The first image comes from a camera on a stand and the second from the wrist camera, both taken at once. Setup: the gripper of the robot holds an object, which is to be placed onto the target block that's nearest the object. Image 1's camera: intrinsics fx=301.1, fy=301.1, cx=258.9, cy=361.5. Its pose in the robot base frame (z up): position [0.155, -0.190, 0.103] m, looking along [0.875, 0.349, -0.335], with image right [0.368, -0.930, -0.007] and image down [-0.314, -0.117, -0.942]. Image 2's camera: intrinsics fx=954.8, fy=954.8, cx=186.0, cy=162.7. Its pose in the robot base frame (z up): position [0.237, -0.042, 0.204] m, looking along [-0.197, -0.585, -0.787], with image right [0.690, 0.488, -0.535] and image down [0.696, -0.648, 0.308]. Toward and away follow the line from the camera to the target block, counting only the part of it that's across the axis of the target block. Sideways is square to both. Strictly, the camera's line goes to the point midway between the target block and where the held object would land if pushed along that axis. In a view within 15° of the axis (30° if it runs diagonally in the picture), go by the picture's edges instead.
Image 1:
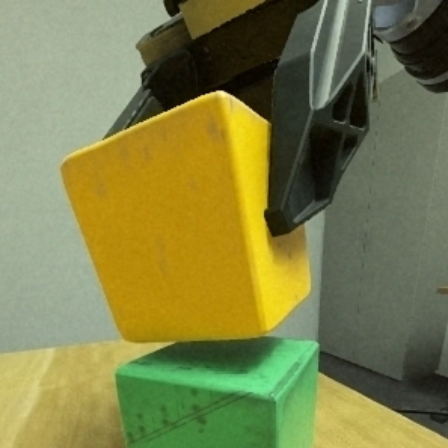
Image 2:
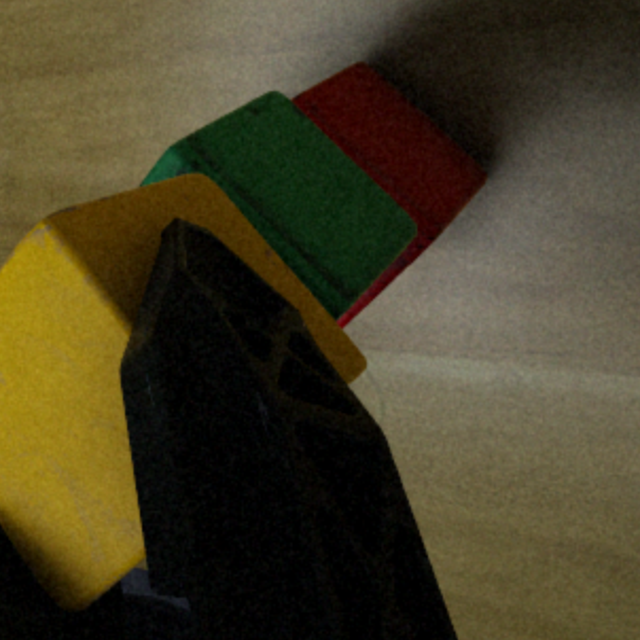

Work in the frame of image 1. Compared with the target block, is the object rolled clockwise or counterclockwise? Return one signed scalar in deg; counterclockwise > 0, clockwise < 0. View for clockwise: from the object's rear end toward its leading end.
-1
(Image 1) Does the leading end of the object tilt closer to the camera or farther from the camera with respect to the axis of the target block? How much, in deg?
farther, 2 degrees
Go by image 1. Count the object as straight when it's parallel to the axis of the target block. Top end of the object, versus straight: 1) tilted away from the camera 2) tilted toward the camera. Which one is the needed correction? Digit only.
1
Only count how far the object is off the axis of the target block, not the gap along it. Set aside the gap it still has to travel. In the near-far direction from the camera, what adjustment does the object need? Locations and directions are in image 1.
Move it nearer the camera.
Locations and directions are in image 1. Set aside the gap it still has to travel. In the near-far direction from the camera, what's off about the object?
It's too far from the camera.
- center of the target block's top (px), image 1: [229, 352]
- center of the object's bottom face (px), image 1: [226, 317]
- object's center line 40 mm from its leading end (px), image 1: [188, 148]
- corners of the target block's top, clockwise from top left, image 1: [108, 368], [203, 329], [321, 339], [278, 396]
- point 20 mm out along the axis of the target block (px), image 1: [225, 272]
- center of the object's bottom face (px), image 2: [211, 335]
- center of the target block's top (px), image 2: [191, 298]
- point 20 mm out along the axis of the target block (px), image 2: [124, 351]
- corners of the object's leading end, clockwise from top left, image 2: [205, 164], [375, 362], [216, 497], [75, 313]
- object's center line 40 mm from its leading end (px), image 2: [53, 424]
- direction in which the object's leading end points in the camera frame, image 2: [0.53, -0.14, 0.83]
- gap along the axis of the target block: 7 mm
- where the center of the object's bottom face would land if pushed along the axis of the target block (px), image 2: [233, 315]
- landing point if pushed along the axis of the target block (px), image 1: [227, 343]
